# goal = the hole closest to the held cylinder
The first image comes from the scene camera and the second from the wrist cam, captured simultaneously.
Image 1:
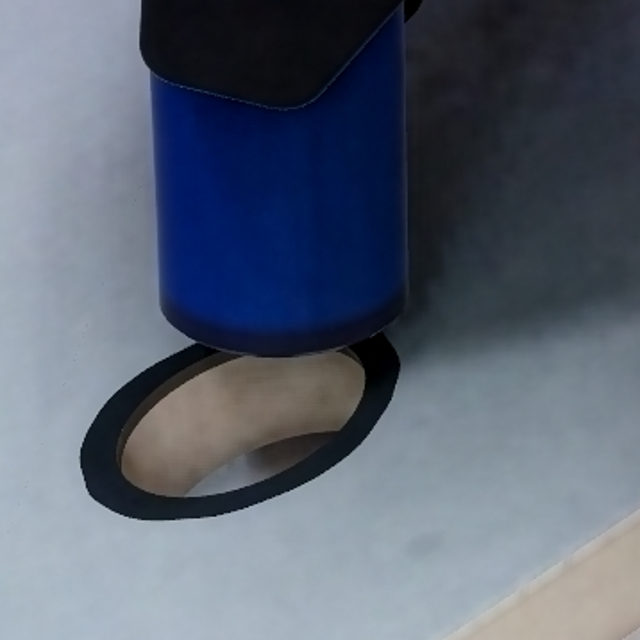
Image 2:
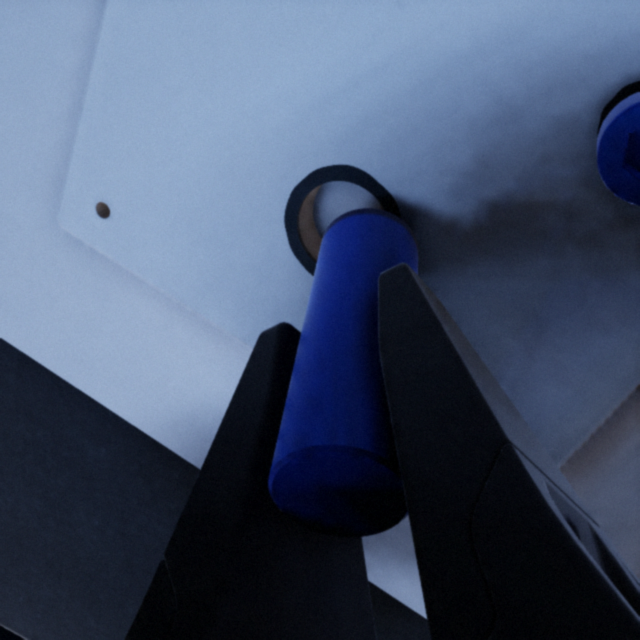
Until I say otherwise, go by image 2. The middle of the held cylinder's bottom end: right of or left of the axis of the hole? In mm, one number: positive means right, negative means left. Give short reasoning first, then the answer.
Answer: Leading end at (369, 249), hole at (342, 229)
Gap along the axis ≈ 4.5 mm
Pushed straight in, it lands at (376, 240)
Its miss has a component of 35.2 px right
Scale that way ≈ 5.53 px/mm
Offset = 35.2 / 5.53 = 6.4 mm
Answer: 6.4
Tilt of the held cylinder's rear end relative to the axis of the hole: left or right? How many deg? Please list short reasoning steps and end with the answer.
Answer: Leading end at (369, 249)
30 mm back along its center line: (353, 372)
If it were straight, that would be at (302, 325)
The difference has a component of 48.7 px right
At about 7.28 px/mm, that's 48.7 / 7.28 = 6.7 mm
Its rear end leans asin(6.7 / 30) = 13° that way, so its leading end points left
Answer: Right, 13 degrees
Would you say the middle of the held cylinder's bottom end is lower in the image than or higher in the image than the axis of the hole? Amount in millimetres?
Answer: Lower, 1.3 mm
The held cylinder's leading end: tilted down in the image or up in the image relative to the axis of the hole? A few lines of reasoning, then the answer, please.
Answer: Leading end at (369, 249)
30 mm back along its center line: (353, 372)
If it were straight, that would be at (302, 325)
The difference has a component of 43.6 px down in the image
At about 6.69 px/mm, that's 43.6 / 6.69 = 6.5 mm
Its rear end leans asin(6.5 / 30) = 13° that way, so its leading end points up in the image
Answer: Up
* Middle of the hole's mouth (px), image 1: (240, 415)
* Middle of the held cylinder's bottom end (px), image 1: (283, 301)
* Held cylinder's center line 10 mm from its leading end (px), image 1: (279, 163)
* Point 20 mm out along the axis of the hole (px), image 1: (133, 164)
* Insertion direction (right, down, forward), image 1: [0.36, 0.76, 0.53]
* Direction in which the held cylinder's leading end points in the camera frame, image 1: [0.06, 0.85, 0.53]
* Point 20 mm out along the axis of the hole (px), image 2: (298, 269)
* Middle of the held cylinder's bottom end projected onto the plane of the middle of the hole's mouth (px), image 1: (306, 356)
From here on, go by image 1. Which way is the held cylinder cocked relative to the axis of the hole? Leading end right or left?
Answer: Left
